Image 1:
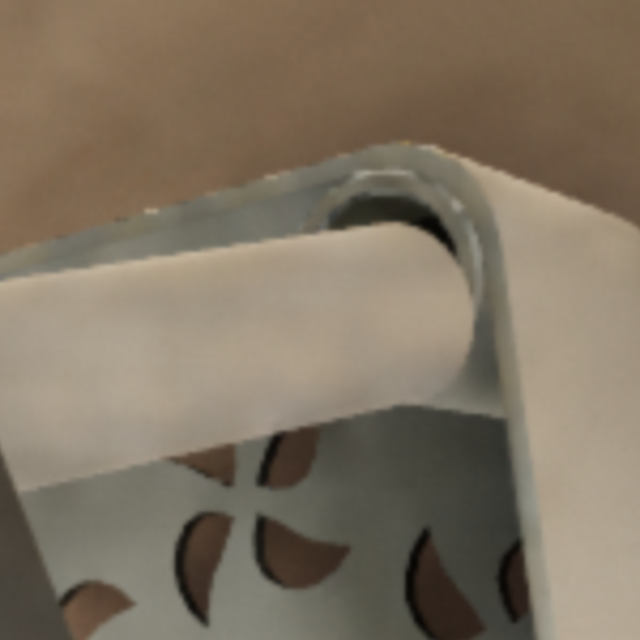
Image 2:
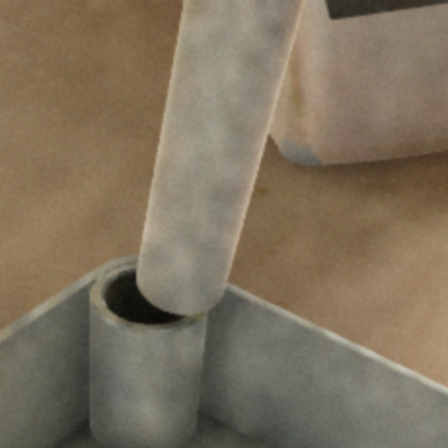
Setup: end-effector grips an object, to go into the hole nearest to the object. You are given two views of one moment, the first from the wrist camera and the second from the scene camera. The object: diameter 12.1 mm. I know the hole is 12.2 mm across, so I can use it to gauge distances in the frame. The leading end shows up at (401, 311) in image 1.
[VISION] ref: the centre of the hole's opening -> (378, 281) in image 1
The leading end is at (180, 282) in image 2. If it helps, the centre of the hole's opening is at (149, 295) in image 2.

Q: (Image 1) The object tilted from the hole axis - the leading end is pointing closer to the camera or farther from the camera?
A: closer
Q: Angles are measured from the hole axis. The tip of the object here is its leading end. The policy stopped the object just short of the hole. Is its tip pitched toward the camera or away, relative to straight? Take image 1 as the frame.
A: Its tip is pitched toward the camera.
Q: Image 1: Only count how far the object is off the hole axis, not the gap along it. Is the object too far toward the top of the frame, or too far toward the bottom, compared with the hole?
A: Too far toward the bottom
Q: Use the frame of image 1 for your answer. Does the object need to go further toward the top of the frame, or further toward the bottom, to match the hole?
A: Further toward the top
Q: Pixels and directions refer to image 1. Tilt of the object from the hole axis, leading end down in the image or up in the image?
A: up
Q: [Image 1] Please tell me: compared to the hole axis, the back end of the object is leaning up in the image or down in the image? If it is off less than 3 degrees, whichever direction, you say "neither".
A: down
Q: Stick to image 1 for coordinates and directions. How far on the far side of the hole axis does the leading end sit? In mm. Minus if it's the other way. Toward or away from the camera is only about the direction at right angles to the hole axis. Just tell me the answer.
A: -3.8
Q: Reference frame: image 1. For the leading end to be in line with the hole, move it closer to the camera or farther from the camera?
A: farther
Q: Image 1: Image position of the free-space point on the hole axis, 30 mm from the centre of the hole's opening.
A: (112, 225)
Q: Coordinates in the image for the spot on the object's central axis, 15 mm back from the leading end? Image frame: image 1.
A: (260, 338)
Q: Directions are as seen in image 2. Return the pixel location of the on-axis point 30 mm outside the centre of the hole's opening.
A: (159, 99)
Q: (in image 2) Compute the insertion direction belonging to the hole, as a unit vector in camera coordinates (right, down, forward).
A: [-0.20, 0.76, 0.62]
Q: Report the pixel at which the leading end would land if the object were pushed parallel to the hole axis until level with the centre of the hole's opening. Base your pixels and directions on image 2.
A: (179, 294)
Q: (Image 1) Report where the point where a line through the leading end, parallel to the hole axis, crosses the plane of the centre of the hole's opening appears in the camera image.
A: (418, 315)
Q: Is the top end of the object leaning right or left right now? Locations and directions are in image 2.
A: Right
